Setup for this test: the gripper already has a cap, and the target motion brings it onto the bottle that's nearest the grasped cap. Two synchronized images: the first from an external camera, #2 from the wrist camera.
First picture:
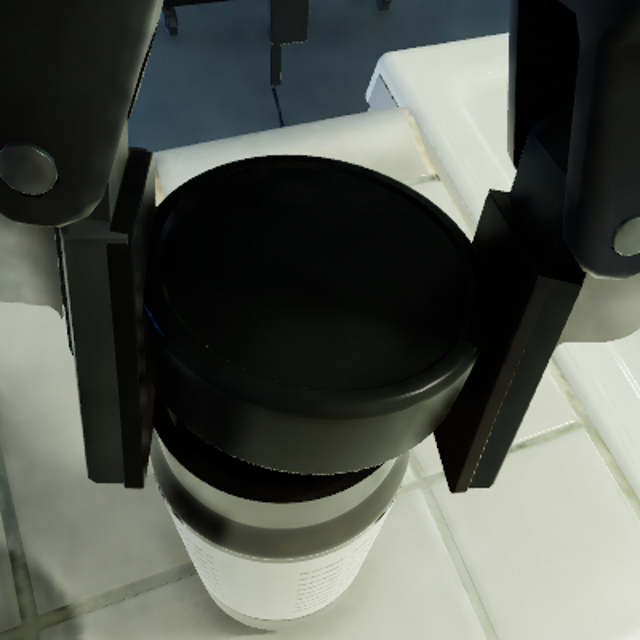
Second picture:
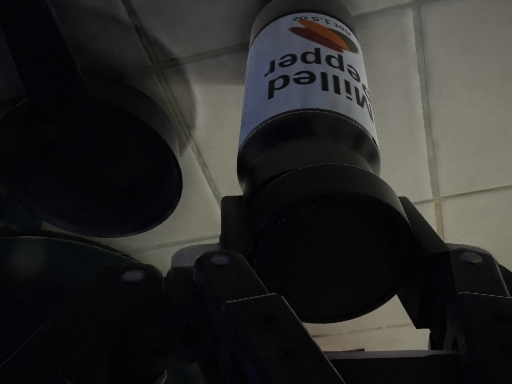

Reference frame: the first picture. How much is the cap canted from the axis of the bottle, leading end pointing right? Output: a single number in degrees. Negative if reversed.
-4
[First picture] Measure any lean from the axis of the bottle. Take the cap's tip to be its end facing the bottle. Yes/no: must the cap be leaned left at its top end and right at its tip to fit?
yes
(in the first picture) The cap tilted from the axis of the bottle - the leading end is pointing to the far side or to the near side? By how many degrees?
near side, 9°
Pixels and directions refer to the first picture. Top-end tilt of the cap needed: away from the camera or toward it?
The top end needs tilting 9° toward the camera.
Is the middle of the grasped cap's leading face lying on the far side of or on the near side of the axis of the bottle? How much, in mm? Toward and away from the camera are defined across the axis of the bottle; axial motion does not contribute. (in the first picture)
far side, 2.6 mm
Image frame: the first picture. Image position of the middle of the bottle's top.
(285, 371)
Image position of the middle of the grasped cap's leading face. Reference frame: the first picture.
(308, 333)
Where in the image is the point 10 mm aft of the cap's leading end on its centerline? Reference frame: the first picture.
(318, 283)
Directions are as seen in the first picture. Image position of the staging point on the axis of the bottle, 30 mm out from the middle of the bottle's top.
(289, 239)
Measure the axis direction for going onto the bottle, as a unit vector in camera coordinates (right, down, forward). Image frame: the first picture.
[-0.13, 0.48, 0.87]
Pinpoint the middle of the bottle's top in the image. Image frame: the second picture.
(309, 219)
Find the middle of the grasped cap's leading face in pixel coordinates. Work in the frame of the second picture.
(322, 231)
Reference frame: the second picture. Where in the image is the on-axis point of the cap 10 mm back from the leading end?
(328, 255)
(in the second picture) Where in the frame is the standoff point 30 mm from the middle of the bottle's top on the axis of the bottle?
(312, 307)
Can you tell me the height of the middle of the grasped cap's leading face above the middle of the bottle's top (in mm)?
6.5 mm
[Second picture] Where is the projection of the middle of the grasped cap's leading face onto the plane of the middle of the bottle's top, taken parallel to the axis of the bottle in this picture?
(321, 214)
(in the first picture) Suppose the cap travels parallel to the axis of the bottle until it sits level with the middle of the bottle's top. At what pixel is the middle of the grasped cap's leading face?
(306, 356)
